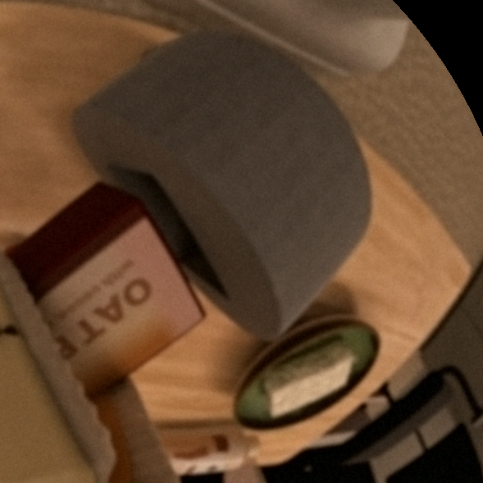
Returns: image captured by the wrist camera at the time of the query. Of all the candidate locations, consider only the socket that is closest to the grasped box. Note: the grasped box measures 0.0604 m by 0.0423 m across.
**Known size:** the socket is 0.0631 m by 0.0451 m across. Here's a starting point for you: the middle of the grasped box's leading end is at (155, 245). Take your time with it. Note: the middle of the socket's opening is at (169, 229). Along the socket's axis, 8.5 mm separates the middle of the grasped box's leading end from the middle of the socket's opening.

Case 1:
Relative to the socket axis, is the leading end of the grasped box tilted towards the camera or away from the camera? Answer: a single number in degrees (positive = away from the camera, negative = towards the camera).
1
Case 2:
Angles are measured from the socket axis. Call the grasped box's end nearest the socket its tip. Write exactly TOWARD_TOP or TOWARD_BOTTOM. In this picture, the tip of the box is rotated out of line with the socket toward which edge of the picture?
TOWARD_BOTTOM
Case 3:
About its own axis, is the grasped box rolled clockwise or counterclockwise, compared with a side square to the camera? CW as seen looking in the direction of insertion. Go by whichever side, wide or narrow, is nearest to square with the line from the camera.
Clockwise
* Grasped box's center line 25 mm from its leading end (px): (107, 282)
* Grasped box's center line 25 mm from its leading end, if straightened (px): (110, 285)
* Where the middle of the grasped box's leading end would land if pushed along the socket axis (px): (170, 231)
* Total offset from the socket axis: 2.1 mm
